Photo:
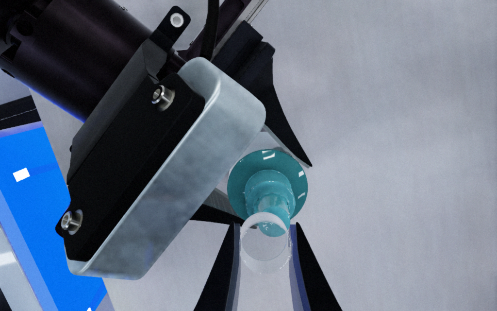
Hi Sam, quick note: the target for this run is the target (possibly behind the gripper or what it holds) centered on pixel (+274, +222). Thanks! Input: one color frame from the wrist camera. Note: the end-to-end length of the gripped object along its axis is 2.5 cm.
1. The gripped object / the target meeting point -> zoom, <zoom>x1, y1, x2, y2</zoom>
<zoom>200, 171, 340, 311</zoom>
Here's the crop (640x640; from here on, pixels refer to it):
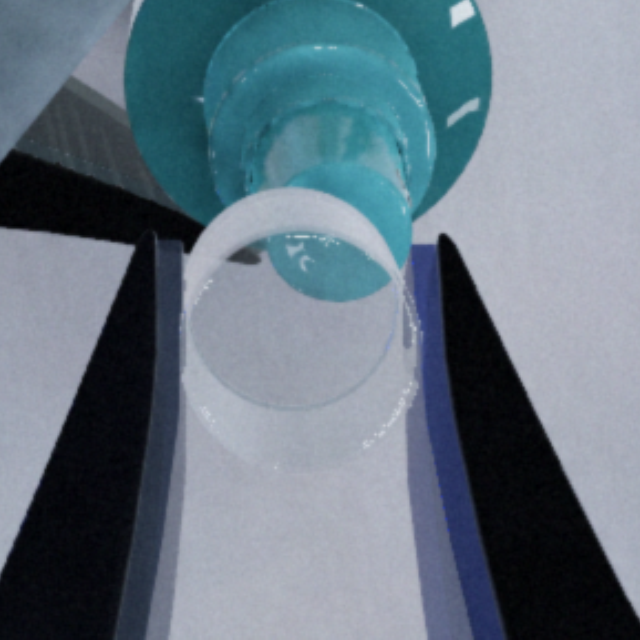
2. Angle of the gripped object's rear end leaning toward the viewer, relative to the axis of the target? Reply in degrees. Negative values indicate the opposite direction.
17
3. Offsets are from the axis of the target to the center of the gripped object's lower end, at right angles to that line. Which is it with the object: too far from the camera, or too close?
Too far from the camera, 3 mm.
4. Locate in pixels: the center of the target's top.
(339, 235)
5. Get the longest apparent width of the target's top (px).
150 px
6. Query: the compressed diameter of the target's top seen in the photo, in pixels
139 px
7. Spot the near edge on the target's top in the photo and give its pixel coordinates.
(329, 164)
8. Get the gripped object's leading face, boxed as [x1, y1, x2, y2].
[181, 187, 401, 410]
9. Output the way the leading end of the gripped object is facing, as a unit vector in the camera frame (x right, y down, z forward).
[0.01, 0.06, 1.00]
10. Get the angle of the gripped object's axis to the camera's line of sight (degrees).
9°
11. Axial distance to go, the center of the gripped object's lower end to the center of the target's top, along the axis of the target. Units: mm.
6 mm
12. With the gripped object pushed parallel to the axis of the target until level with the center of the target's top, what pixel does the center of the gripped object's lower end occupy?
(288, 269)
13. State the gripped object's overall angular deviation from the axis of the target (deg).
17°
